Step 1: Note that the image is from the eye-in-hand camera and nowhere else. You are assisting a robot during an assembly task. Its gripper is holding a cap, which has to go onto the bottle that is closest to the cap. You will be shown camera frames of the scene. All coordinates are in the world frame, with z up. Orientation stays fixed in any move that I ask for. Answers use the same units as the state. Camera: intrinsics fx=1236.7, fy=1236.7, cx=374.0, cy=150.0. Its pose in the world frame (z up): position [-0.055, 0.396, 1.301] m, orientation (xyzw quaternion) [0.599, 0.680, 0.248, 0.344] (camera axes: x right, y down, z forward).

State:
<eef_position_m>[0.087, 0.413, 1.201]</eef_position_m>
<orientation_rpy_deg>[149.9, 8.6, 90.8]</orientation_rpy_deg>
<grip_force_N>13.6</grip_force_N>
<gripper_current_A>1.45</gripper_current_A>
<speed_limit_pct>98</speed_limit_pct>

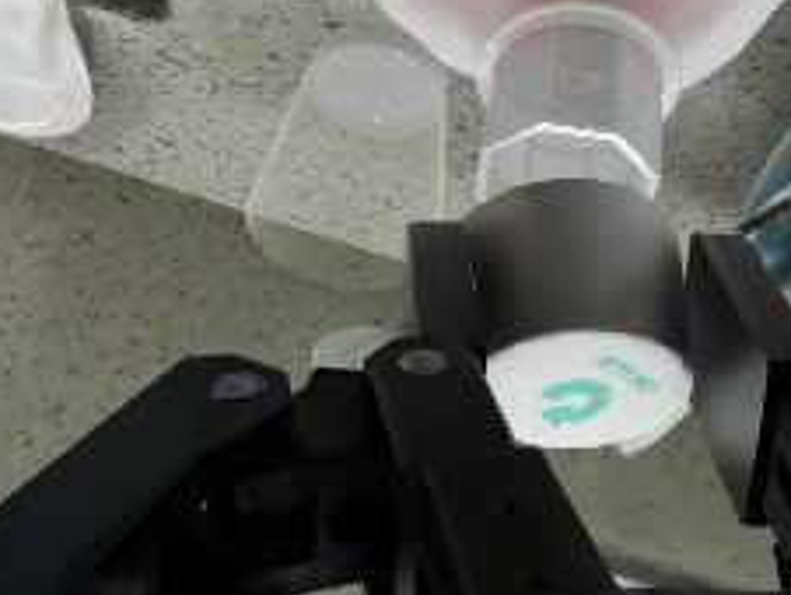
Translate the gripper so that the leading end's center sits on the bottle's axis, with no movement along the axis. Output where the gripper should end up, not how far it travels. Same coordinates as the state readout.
[0.087, 0.413, 1.201]
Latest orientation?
[149.9, 8.6, 90.8]
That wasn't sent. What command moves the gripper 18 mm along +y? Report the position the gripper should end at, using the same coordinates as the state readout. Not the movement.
[0.087, 0.431, 1.201]
